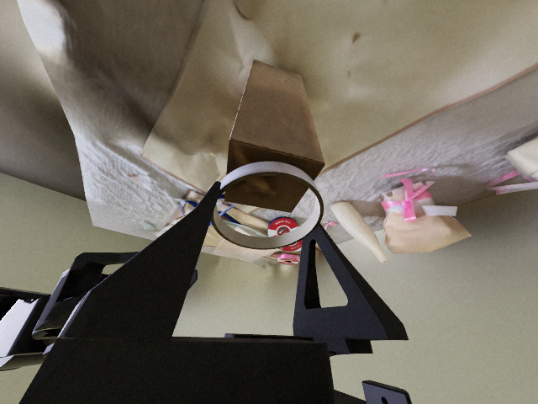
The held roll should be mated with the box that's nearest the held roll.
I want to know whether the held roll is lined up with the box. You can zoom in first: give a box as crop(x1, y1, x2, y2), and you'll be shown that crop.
crop(180, 90, 380, 290)
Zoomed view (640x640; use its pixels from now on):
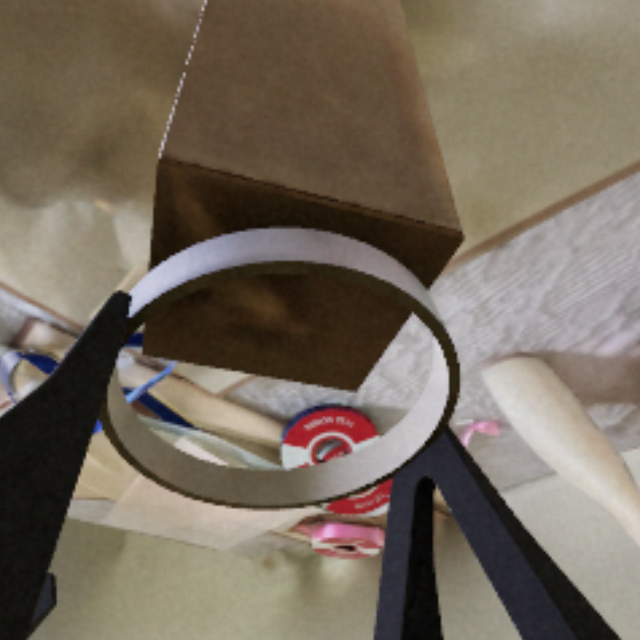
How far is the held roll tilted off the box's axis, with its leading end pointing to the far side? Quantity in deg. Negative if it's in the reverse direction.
+11
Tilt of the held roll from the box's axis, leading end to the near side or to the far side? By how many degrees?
far side, 11°
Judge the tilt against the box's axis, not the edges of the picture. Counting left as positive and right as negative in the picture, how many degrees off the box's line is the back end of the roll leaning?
-5°
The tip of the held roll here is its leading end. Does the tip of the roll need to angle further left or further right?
Further right
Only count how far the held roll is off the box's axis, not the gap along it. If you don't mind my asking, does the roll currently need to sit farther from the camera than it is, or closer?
closer
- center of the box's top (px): [280, 305]
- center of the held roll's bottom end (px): [278, 377]
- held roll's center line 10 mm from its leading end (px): [280, 409]
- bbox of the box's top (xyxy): [140, 161, 467, 393]
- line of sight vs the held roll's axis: 45°
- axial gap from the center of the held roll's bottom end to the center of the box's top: 13.2 mm
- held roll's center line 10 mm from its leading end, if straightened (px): [276, 413]
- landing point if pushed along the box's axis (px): [279, 335]
